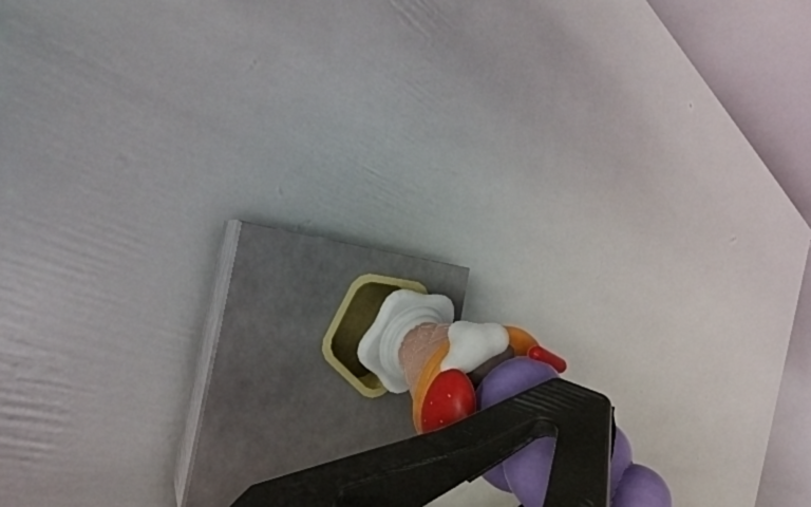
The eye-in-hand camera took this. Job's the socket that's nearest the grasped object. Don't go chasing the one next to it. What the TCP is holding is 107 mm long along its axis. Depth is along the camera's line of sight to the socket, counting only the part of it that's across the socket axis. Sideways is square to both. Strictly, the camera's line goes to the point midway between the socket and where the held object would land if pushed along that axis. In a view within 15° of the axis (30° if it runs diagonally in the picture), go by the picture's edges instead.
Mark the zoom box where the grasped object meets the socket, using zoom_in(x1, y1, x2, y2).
zoom_in(260, 7, 760, 507)
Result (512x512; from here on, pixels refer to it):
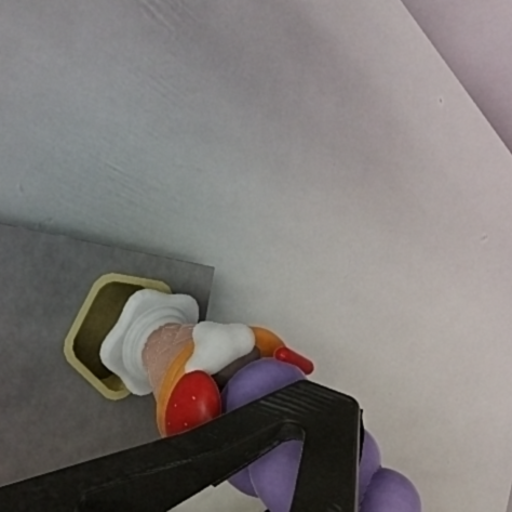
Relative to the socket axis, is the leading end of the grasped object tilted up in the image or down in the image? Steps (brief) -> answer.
Leading end at [152, 338]
50 mm back along its center line: [242, 406]
If it were straight, that would be at [246, 378]
The difference has a component of 27.8 px down in the image
At about 3.6 px/mm, that's 27.8 / 3.6 = 7.7 mm
Its tail end leans asin(7.7 / 50) = 9° that way, so its leading end points up in the image
=> up
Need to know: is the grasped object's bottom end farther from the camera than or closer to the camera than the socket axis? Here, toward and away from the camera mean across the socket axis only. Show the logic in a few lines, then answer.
Leading end at [152, 338], socket at [127, 334]
Gap along the axis ≈ 7.5 mm
Pushed straight in, it lands at [141, 334]
Its miss has a component of 13.6 px farther from the camera
Scale that way ≈ 2.14 px/mm
Offset = 13.6 / 2.14 = 6.4 mm
=> farther
